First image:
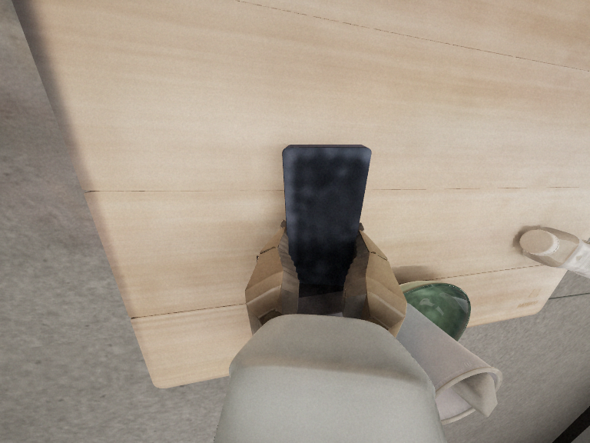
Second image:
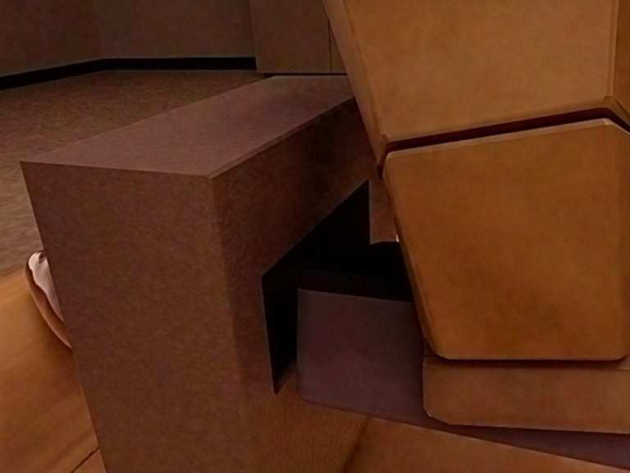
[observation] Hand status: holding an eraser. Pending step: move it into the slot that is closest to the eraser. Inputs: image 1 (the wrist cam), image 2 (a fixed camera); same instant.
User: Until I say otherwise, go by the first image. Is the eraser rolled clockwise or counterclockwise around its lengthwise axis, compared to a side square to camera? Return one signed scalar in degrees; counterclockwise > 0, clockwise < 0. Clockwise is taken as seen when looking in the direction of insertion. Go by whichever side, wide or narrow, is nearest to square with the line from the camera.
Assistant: 3

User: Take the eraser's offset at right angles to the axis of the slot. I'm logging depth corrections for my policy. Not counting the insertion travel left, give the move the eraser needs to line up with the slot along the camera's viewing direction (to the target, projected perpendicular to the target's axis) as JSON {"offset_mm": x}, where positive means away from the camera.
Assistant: {"offset_mm": -7.8}

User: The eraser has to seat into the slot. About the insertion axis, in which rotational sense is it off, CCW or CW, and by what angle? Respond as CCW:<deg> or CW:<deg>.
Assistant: CW:18

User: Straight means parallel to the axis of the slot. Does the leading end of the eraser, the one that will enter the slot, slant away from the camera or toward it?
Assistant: away

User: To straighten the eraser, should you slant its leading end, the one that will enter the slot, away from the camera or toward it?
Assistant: toward

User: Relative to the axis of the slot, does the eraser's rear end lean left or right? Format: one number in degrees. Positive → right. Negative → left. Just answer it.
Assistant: -1
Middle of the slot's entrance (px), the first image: (318, 284)
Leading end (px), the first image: (318, 276)
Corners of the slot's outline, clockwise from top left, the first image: (285, 279), (340, 272), (352, 289), (291, 299)
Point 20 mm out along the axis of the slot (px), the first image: (319, 268)
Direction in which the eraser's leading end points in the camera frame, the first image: [0.00, 0.90, 0.43]
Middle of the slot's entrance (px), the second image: (328, 272)
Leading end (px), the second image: (341, 306)
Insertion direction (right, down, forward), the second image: [-0.91, -0.11, 0.40]
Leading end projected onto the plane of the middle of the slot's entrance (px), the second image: (325, 303)
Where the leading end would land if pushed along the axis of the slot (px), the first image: (318, 279)
